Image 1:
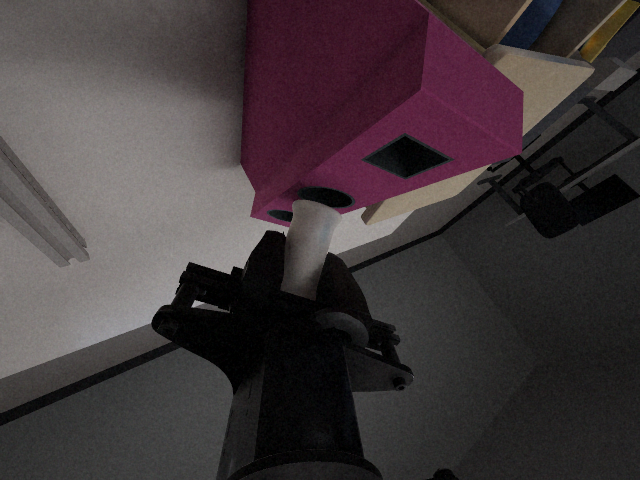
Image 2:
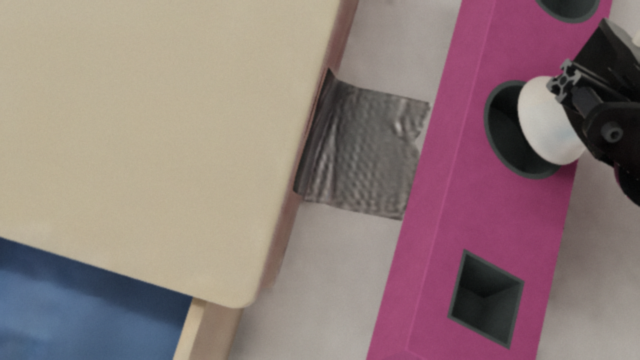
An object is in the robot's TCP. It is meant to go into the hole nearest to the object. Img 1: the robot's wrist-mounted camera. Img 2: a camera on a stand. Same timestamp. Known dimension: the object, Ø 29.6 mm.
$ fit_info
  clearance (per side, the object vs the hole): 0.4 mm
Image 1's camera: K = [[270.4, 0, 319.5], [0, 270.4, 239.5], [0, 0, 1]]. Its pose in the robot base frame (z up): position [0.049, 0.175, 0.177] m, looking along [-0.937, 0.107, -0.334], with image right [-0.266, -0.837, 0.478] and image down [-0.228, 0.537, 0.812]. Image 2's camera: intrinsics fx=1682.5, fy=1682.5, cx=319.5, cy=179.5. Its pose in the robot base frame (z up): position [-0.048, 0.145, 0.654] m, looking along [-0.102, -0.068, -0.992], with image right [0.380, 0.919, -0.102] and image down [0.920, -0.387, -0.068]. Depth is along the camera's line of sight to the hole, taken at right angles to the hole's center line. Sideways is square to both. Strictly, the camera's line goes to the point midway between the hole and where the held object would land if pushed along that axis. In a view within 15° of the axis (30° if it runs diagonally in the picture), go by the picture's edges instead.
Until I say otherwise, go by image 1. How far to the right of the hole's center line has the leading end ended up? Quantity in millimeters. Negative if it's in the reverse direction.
-3.5
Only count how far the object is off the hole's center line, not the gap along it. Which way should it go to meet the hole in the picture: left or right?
Right
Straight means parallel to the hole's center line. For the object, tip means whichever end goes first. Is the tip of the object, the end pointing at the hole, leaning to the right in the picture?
Yes
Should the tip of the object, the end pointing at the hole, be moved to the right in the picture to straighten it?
No
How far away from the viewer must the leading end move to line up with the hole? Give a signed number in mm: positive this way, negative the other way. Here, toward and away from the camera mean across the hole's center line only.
-0.2
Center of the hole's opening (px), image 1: (326, 198)
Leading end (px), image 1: (317, 210)
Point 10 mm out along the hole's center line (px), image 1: (323, 214)
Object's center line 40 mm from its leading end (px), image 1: (296, 277)
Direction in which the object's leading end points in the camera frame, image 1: [0.29, -0.94, 0.19]
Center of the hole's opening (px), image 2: (526, 129)
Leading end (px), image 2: (549, 121)
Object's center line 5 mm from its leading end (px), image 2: (561, 116)
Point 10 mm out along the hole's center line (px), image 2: (545, 119)
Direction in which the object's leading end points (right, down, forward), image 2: [-0.61, 0.29, 0.74]
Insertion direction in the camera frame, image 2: [-0.51, 0.30, 0.81]
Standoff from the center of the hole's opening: 8.0 mm
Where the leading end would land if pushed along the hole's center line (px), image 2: (534, 129)
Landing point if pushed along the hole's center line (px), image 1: (320, 197)
